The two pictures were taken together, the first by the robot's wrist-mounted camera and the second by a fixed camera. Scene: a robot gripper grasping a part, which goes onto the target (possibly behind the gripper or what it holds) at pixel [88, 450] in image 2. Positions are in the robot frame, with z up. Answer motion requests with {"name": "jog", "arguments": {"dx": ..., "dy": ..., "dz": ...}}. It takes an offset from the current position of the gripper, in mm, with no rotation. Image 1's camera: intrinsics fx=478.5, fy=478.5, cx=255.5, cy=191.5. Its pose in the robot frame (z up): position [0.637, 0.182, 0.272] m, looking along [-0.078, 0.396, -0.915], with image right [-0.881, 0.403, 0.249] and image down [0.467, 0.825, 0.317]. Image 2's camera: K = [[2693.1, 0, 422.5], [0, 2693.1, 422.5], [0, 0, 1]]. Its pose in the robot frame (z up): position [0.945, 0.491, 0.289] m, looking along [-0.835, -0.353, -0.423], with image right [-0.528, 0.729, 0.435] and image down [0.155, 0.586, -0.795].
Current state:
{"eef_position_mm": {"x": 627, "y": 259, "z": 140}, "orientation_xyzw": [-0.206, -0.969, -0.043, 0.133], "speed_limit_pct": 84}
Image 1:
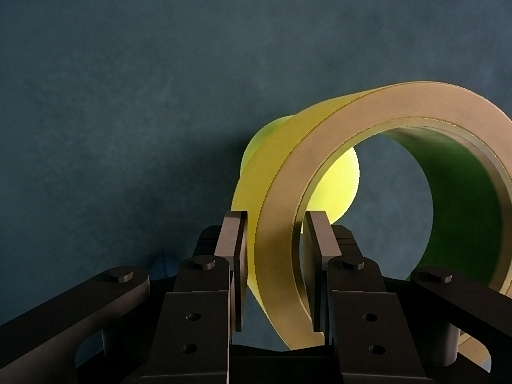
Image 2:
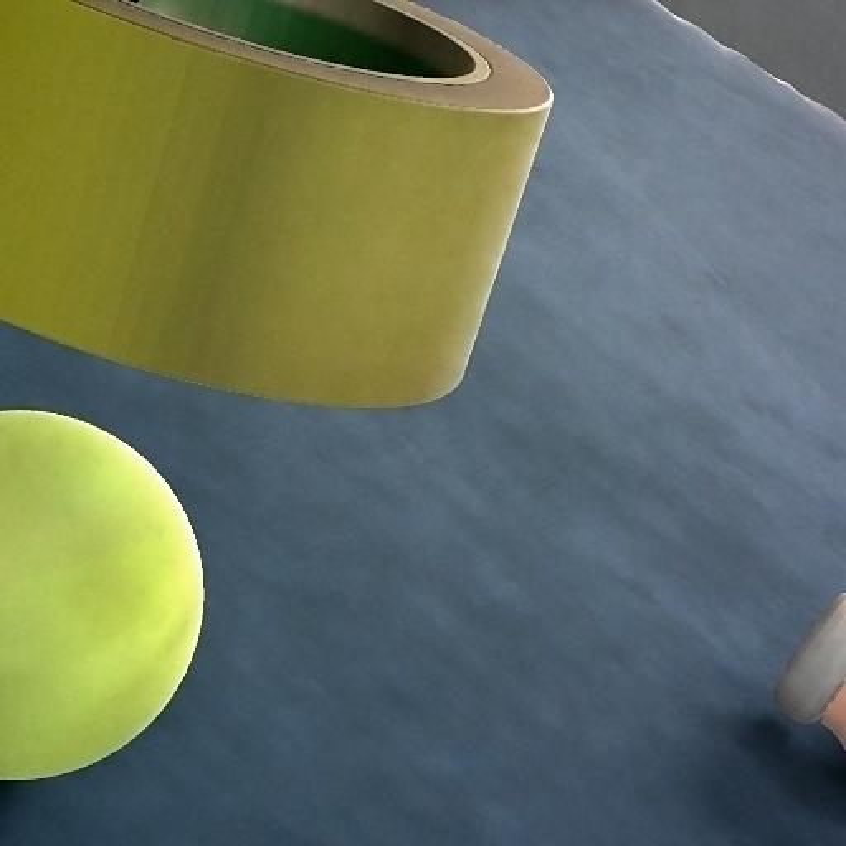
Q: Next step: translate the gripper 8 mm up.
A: {"name": "jog", "arguments": {"dx": 0, "dy": 0, "dz": 8}}
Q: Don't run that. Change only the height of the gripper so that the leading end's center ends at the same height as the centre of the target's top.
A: {"name": "jog", "arguments": {"dx": 0, "dy": 0, "dz": -36}}
